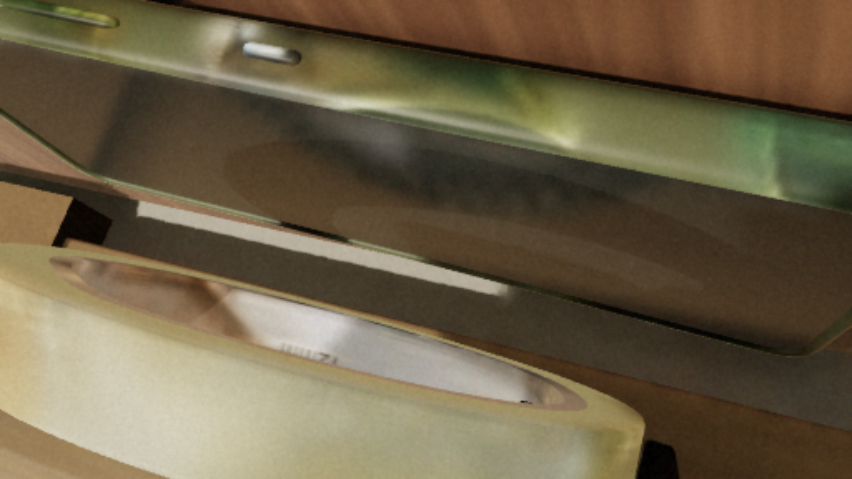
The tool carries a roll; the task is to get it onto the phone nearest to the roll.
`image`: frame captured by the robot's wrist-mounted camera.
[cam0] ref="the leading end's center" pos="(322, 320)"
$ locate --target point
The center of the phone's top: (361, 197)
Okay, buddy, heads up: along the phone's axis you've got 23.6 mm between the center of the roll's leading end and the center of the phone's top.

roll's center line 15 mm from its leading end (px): (298, 413)
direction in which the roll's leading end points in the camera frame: [0.25, -0.97, 0.04]
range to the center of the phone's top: 14.8 cm
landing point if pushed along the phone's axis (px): (370, 185)
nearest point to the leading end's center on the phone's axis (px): (316, 326)
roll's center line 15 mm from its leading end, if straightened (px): (290, 413)
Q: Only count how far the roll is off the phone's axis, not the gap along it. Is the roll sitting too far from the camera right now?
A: No
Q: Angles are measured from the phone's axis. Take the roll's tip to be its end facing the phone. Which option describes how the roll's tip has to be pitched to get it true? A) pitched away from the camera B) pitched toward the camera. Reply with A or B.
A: A
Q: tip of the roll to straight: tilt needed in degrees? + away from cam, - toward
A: +12°
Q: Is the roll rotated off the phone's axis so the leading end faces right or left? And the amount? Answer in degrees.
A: left, 5 deg
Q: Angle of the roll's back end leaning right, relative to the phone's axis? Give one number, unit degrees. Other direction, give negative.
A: +5
